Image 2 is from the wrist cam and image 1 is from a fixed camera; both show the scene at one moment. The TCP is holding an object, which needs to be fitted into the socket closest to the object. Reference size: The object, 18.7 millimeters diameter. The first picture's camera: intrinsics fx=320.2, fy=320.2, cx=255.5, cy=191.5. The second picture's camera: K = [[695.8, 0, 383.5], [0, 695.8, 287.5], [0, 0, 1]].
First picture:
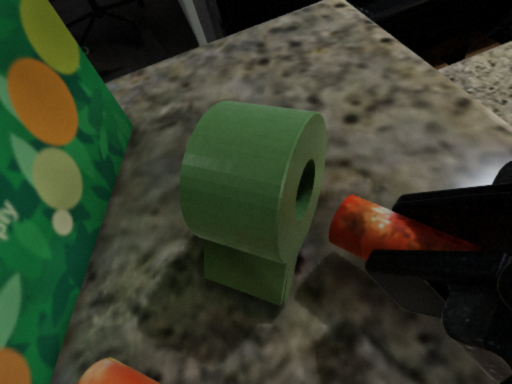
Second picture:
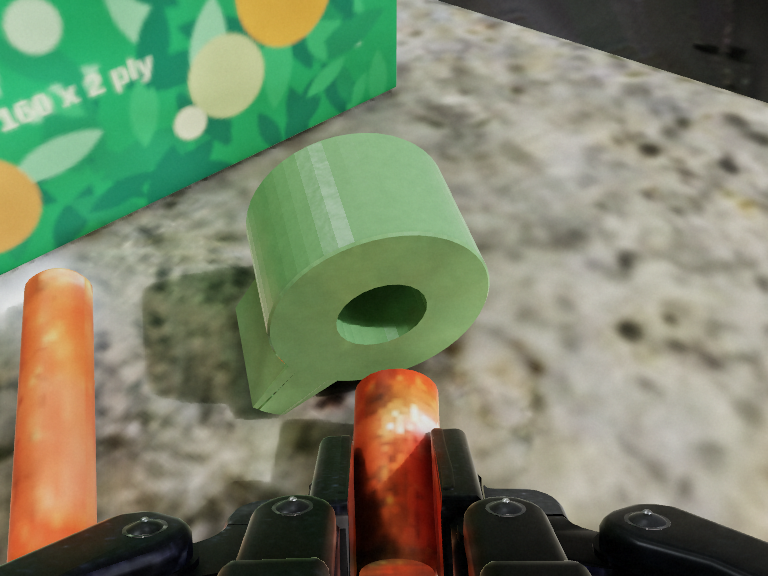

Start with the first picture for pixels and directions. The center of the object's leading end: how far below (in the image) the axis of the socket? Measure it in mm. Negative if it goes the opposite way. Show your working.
Leading end at (342,219), socket at (305,189)
Gap along the axis ≈ 12.7 mm
Pushed straight in, it lands at (308,210)
Its miss has a component of 19.9 px down in the image
Scale that way ≈ 2.85 px/mm
Offset = 19.9 / 2.85 = 7.0 mm
Answer: 7.0
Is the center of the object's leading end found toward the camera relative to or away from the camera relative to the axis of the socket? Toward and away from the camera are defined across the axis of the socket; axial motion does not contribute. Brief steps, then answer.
The first picture: leading end at (342,219), socket at (305,189)
The second picture: leading end at (396,394), socket at (382,315)
Let g be the gap along the axis, d the offset away from the first picture's camera, and s the offset downward in the first picture
s ≈ 7.0 mm
In the first picture it looks 14.9 mm out along the axis: 0.97 g + 0.23 d - 0.01 s = 14.9
In the second picture it looks -2.6 mm across the axis (right is positive): 0.36 d - 0.93 s = -2.6
Solving: g = 12.9 mm, d = 10.9 mm
Answer: away
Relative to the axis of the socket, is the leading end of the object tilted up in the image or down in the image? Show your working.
Leading end at (342,219)
20 mm back along its center line: (399,245)
If it were straight, that would be at (403,234)
The difference has a component of 11.2 px down in the image
At about 3.09 px/mm, that's 11.2 / 3.09 = 3.6 mm
Its rear end leans asin(3.6 / 20) = 10° that way, so its leading end points up in the image
Answer: up
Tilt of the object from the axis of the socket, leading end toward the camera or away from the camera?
away
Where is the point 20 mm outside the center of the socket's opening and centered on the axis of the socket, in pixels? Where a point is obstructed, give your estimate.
(367,203)
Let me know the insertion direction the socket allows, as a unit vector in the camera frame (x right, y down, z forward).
[-0.90, -0.21, 0.37]
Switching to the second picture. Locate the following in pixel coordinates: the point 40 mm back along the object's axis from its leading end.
(397,570)
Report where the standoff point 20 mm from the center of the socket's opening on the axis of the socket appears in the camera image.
(407,391)
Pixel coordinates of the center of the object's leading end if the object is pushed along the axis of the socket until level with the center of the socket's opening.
(381,349)
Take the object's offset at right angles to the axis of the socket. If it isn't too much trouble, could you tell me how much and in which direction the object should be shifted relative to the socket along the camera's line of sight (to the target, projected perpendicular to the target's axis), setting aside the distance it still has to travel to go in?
12.8 mm toward the camera
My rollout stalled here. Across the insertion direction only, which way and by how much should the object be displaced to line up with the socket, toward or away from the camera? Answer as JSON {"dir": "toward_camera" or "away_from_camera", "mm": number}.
{"dir": "toward_camera", "mm": 12.8}
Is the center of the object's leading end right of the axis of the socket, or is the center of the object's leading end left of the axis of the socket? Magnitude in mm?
left, 2.5 mm
